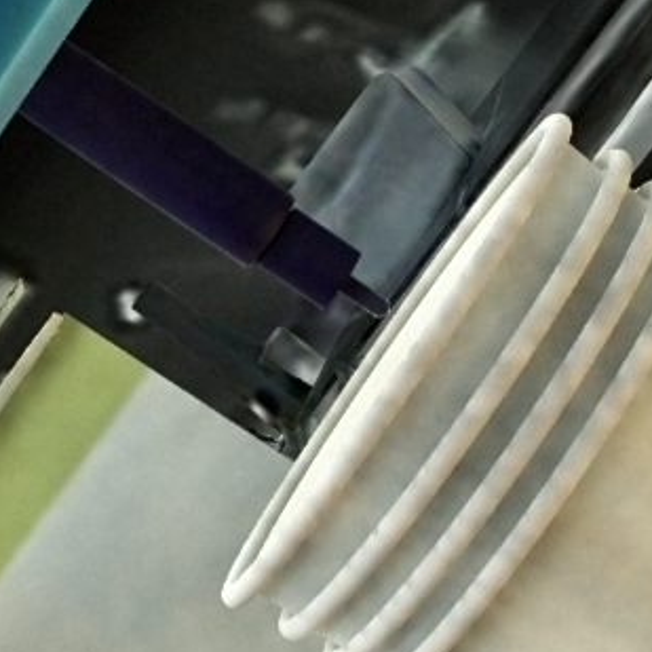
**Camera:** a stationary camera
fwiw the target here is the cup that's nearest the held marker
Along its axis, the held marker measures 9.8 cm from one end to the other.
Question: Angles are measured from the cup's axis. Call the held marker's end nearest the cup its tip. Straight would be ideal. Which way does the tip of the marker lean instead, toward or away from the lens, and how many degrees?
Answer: Away from the lens, 3°
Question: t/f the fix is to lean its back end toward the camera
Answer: false
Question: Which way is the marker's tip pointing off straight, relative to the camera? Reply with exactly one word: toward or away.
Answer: away
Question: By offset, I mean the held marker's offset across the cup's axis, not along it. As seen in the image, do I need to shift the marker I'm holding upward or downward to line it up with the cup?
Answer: downward
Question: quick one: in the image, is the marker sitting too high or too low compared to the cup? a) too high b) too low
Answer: a
